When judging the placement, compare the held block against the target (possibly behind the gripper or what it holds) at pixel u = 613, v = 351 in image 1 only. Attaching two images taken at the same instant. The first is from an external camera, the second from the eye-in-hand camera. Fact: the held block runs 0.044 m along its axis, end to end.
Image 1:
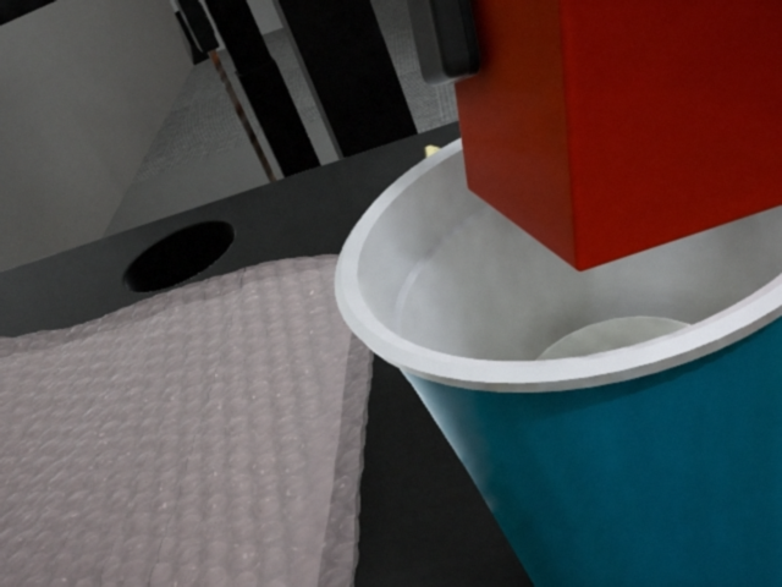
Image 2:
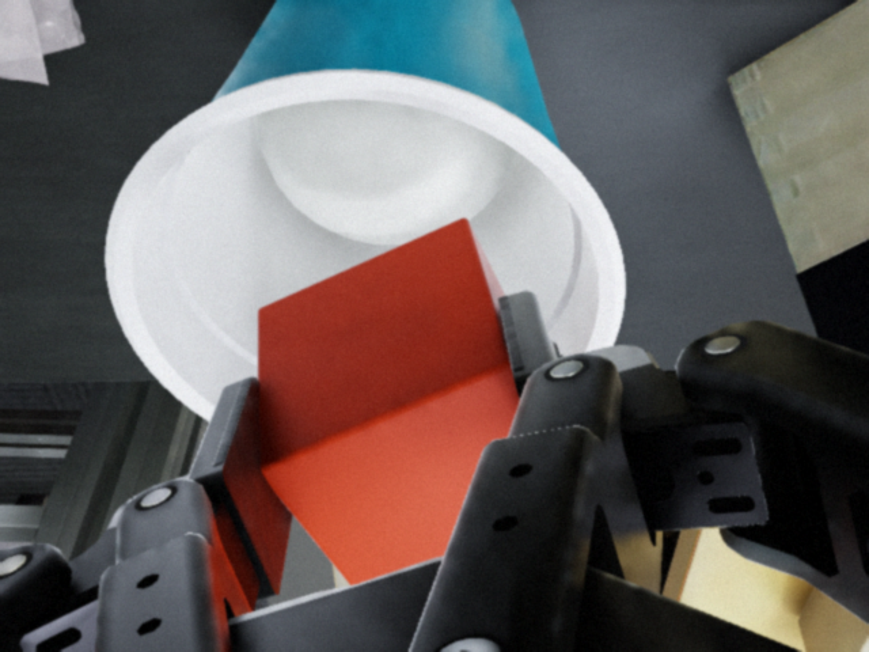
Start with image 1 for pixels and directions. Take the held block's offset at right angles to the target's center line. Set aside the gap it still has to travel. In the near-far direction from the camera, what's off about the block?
It's too near the camera.
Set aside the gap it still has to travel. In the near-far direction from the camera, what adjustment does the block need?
Move it farther from the camera.
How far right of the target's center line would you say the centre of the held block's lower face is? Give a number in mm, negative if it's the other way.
8.6
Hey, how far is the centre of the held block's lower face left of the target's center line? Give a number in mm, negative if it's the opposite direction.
-8.6
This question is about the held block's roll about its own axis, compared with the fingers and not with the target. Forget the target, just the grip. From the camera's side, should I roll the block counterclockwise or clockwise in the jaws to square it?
clockwise
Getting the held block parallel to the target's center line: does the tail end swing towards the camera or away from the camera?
towards
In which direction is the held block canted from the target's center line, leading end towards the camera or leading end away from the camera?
towards
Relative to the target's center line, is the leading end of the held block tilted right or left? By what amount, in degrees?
9° left
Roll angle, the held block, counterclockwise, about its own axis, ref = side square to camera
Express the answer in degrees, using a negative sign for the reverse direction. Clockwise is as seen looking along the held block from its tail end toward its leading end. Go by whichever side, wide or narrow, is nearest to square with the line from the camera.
32
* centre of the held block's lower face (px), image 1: (620, 194)
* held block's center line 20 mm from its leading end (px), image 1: (617, 90)
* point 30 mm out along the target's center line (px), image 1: (585, 241)
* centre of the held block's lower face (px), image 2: (407, 342)
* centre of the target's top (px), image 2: (380, 187)
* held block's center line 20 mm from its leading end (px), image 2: (419, 408)
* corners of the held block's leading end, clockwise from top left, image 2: (255, 307), (465, 213), (544, 373), (357, 451)
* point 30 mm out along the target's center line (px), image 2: (369, 270)
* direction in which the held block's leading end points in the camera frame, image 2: [-0.13, -0.60, 0.79]
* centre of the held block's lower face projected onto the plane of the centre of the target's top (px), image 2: (416, 215)
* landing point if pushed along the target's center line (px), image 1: (658, 365)
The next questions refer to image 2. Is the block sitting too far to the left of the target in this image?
No
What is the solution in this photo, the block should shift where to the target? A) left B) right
A
